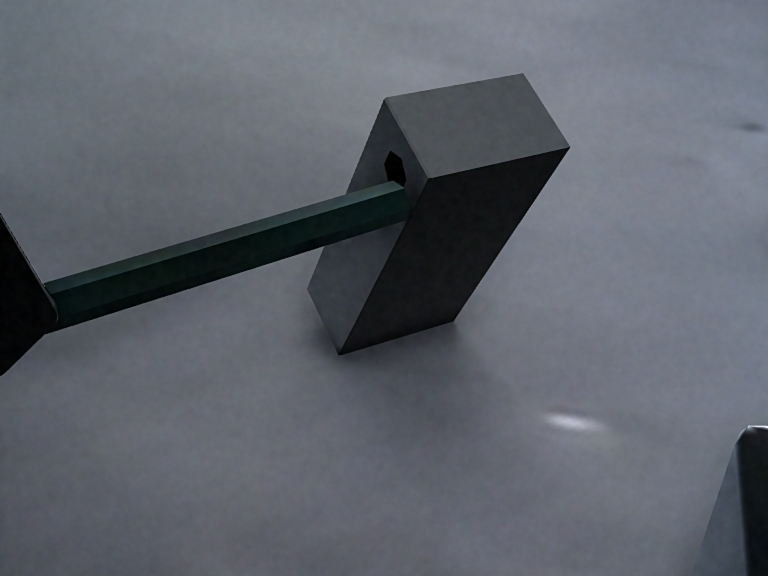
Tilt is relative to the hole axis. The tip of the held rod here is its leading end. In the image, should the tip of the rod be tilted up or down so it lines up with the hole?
down
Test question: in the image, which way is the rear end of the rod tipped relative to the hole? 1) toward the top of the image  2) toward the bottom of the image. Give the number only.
2
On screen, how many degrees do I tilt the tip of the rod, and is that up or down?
3°, down
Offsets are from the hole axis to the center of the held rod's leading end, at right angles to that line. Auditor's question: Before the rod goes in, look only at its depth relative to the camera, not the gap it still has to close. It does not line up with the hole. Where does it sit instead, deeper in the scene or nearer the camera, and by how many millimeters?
Nearer the camera, 4.5 mm
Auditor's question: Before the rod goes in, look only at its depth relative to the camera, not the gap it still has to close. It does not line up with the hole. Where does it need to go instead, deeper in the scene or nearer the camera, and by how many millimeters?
Deeper in the scene, 4.5 mm
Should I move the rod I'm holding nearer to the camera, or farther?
I should move it farther.
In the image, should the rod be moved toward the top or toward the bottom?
Top
